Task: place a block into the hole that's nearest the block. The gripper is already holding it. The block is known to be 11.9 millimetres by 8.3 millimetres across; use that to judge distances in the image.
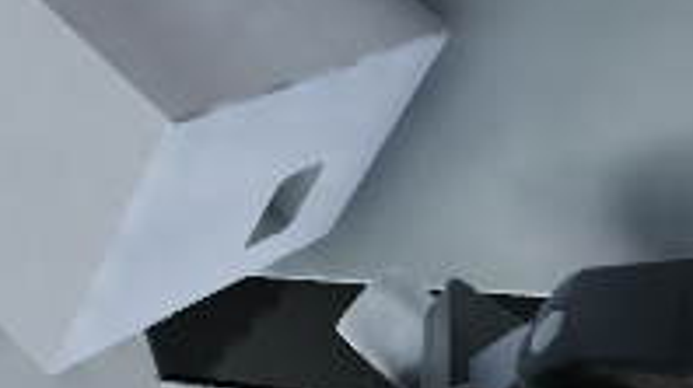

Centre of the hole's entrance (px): (285, 204)
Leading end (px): (365, 294)
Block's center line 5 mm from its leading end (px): (390, 317)
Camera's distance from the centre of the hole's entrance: 19.0 cm
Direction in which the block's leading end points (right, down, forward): [-0.73, -0.67, 0.17]
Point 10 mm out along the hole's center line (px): (332, 247)
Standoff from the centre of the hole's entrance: 19.2 mm
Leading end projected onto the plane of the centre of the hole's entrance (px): (274, 209)

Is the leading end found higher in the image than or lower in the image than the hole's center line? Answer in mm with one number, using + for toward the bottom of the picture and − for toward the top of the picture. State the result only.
1.7

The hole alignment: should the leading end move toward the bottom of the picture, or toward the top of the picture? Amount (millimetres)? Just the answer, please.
1.7 mm up

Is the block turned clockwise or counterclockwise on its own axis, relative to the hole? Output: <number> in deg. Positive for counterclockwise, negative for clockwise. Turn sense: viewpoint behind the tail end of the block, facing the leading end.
-16.6

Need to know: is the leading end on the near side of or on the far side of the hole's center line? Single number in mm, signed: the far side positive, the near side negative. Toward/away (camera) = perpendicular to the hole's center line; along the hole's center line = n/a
-2.2

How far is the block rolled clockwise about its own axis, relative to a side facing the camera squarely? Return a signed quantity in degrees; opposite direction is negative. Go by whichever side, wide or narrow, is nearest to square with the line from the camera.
-22.1
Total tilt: 1.5°
